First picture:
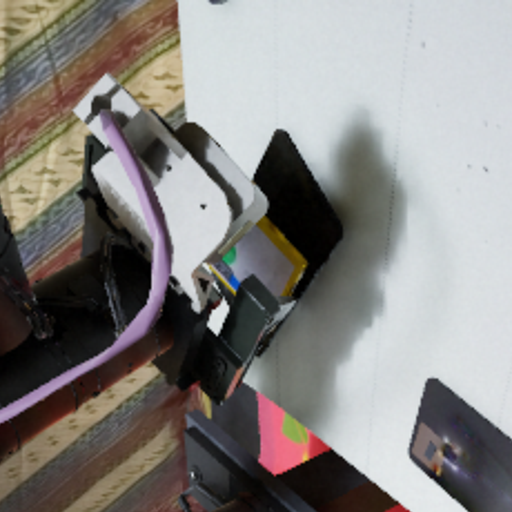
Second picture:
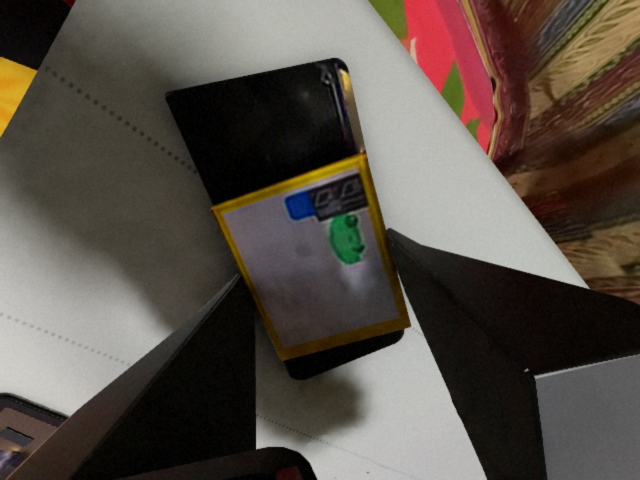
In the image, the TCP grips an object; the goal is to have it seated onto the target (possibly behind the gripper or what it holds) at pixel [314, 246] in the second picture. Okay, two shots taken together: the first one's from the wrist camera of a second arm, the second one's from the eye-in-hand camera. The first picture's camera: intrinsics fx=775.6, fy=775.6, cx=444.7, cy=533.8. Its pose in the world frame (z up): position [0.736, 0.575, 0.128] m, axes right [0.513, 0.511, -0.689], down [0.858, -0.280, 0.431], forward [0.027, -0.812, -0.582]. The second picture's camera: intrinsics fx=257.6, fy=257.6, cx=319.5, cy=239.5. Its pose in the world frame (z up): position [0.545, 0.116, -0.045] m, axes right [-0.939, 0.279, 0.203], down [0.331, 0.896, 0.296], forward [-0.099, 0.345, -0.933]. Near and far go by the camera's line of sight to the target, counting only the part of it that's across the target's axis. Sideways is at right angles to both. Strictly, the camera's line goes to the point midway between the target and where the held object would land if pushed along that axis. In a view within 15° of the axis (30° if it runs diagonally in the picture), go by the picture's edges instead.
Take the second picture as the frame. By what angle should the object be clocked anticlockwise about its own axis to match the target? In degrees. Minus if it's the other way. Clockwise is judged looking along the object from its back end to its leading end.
-2.1
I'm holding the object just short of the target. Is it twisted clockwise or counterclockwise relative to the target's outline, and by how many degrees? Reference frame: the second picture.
Counterclockwise, 2.1 degrees.
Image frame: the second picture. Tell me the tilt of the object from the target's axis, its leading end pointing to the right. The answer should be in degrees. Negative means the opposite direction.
12.3
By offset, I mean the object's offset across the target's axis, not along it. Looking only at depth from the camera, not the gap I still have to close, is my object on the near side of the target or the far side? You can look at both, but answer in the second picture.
It's on the far side.
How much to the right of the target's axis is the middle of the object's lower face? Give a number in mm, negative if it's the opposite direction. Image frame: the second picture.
-3.0
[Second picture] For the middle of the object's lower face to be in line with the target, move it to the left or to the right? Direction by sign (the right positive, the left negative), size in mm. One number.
3.0
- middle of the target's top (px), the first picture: (266, 256)
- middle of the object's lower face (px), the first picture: (254, 259)
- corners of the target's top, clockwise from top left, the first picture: (277, 122), (343, 234), (258, 359), (206, 272)
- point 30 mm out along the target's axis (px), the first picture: (226, 266)
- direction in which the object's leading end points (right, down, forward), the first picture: [0.59, -0.63, 0.51]
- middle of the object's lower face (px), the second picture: (317, 267)
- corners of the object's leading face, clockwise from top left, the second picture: (212, 204), (364, 151), (410, 322), (282, 355)
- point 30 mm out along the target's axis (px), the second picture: (328, 271)
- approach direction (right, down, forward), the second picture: [-0.20, -0.30, 0.93]
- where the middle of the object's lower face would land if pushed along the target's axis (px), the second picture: (312, 257)
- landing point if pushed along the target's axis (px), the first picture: (270, 254)
